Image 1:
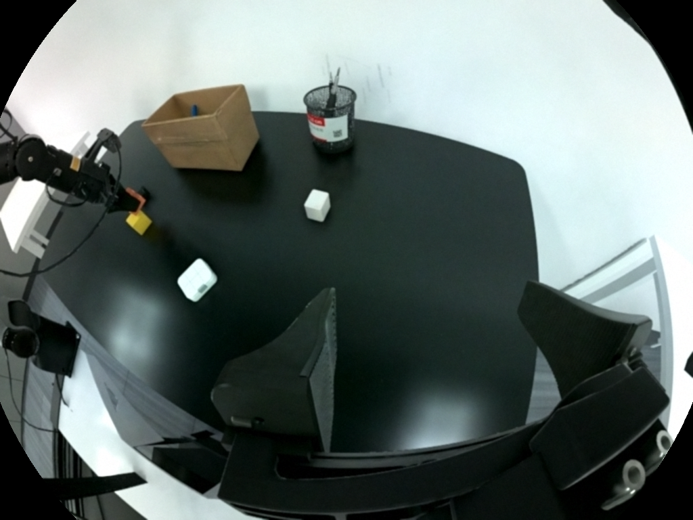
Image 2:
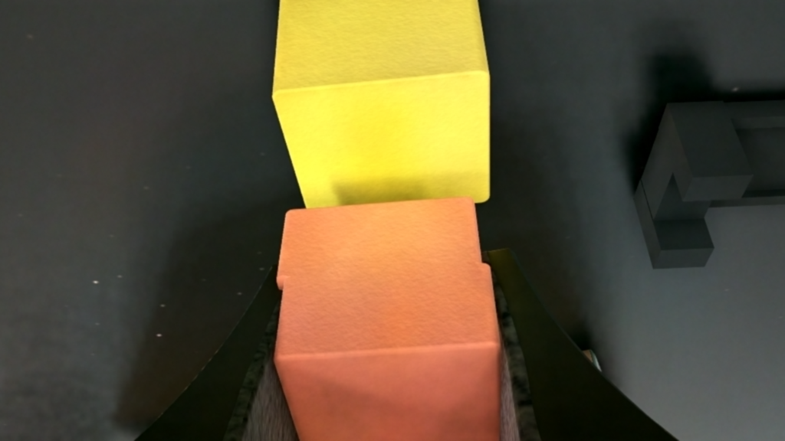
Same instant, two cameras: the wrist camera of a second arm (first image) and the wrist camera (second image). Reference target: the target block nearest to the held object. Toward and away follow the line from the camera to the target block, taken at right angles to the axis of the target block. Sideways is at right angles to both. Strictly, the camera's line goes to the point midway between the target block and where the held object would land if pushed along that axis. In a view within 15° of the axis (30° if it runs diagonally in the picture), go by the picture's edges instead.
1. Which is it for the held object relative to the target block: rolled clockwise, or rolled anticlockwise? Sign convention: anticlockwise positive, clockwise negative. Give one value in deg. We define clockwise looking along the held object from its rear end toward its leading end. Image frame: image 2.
-0.3
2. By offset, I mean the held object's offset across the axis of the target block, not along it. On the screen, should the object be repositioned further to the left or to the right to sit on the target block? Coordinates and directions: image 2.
It should be repositioned further to the right.
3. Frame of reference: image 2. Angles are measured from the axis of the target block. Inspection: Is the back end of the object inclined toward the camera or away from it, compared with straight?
The back end is inclined 10.5° toward the camera.
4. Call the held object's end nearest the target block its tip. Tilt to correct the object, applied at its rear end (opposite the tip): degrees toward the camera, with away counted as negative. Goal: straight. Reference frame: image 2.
-10.5°
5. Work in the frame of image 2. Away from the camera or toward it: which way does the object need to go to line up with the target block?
toward
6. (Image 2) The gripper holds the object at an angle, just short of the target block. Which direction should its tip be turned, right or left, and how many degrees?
Left, 1.5 degrees
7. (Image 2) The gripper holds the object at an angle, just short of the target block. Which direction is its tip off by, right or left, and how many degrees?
Right, 1.5 degrees
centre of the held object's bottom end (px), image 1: [137, 205]
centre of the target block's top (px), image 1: [134, 216]
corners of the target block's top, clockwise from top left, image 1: [136, 206], [143, 212], [132, 227], [125, 220]
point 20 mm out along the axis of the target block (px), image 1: [128, 210]
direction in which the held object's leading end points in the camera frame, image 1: [0.10, 0.26, 0.96]
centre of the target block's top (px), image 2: [389, 152]
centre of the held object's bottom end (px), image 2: [388, 270]
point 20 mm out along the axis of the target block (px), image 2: [394, 244]
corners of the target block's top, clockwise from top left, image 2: [268, 91], [491, 69], [490, 203], [308, 219]
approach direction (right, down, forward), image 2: [-0.04, -0.80, 0.60]
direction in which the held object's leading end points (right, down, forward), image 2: [0.00, -0.68, 0.74]
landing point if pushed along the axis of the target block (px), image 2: [386, 220]
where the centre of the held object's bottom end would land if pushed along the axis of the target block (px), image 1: [141, 208]
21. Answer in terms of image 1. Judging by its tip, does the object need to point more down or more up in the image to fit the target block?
down
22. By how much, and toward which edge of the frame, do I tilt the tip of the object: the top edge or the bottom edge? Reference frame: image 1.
10.6° toward the bottom edge
